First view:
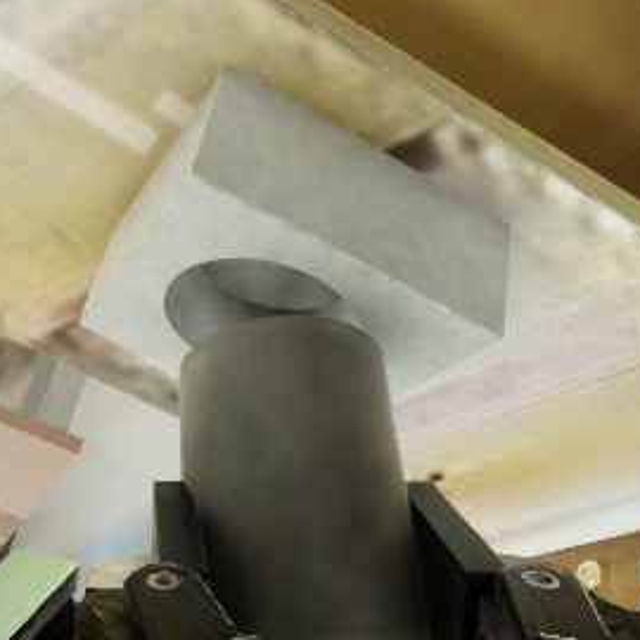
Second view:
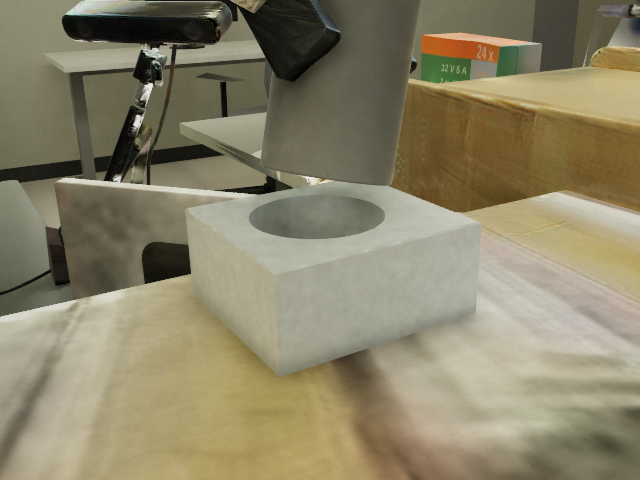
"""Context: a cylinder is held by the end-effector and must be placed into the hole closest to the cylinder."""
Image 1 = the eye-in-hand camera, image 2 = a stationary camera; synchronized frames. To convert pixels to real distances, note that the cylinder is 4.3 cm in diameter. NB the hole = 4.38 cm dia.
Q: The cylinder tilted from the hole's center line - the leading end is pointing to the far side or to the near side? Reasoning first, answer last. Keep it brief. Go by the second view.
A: If it were straight, the cylinder would be seen about 75° from end-on
It's seen about 87° from end-on
Its rear end leans 87 - 75 = 12° to the far side, so its leading end points to the near side
Final answer: near side
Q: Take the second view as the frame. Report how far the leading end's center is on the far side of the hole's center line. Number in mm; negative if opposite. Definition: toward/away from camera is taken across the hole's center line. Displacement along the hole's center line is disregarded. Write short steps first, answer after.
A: The second view: leading end at (325, 175), hole at (316, 215)
The first view: leading end at (279, 370), hole at (258, 323)
Let g be the gap along the axis, d the offset away from the second view's camera, and s the offset to the right in the second view
s ≈ 3.1 mm
In the second view it looks 12.7 mm out along the axis: 0.95 g + 0.32 d = 12.7
In the first view it looks 6.7 mm across the axis (right is positive): 0.8 d + 0.61 s = 6.7
Solving: g = 11.3 mm, d = 6.0 mm
Final answer: +6.0
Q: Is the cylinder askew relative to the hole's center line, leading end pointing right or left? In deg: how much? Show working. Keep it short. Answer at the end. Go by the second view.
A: Leading end at (325, 175)
50 mm back along its center line: (349, 17)
If it were straight, that would be at (322, 13)
The difference has a component of 27.0 px right
At about 3.27 px/mm, that's 27.0 / 3.27 = 8.3 mm
Its rear end leans asin(8.3 / 50) = 10° that way, so its leading end points left
Final answer: left, 10°
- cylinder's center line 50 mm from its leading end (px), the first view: (302, 608)
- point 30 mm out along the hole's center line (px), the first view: (229, 440)
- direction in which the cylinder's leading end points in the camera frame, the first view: [0.01, -0.85, 0.52]
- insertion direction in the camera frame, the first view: [0.27, -0.82, 0.51]
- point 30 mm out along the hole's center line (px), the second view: (314, 122)
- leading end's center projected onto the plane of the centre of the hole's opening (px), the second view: (326, 209)
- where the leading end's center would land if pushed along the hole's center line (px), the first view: (289, 327)
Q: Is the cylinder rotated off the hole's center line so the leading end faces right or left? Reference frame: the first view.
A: left
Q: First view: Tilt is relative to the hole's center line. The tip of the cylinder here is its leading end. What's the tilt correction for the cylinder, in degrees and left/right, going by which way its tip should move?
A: 15° right
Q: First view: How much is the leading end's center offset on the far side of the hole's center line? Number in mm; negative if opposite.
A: -1.1
